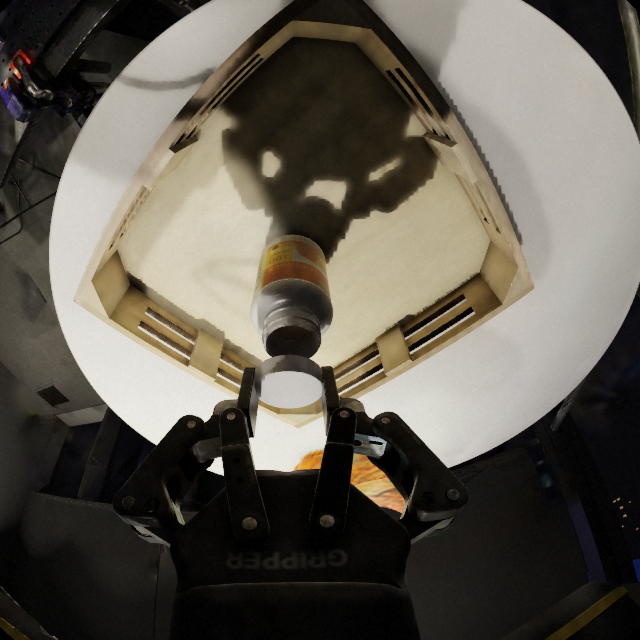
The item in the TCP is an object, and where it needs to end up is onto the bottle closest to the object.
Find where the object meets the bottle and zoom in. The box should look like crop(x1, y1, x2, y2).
crop(230, 300, 350, 420)
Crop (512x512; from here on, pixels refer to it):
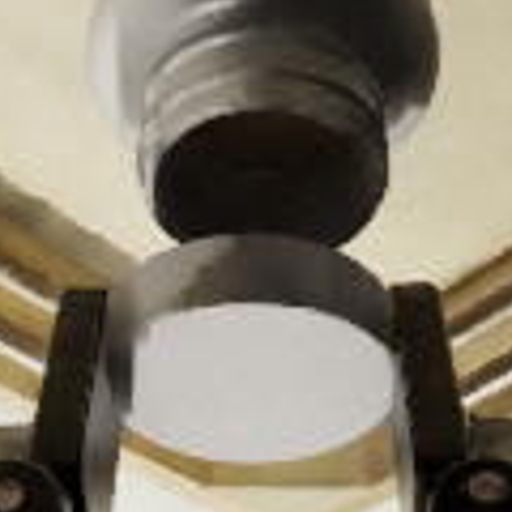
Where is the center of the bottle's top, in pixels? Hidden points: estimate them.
(262, 191)
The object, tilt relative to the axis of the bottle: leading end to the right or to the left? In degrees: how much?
0°
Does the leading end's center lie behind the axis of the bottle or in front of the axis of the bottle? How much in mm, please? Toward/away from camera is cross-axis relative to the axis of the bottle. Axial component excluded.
8 mm behind
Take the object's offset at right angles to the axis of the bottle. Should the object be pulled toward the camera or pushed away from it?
pulled
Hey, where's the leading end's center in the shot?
(251, 325)
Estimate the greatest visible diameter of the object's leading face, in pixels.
290
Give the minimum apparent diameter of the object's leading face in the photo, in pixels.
168
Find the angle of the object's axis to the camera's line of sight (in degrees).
55
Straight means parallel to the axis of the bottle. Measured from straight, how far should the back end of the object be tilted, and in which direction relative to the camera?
3°, toward the camera
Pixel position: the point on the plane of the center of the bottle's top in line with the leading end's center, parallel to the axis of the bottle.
(251, 228)
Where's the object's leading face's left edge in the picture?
(105, 324)
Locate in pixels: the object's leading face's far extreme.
(251, 402)
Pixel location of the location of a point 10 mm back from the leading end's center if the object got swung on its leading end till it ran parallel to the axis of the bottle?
(250, 383)
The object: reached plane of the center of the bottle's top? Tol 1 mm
No
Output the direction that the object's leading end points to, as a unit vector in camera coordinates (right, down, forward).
[-0.07, -0.70, 0.71]
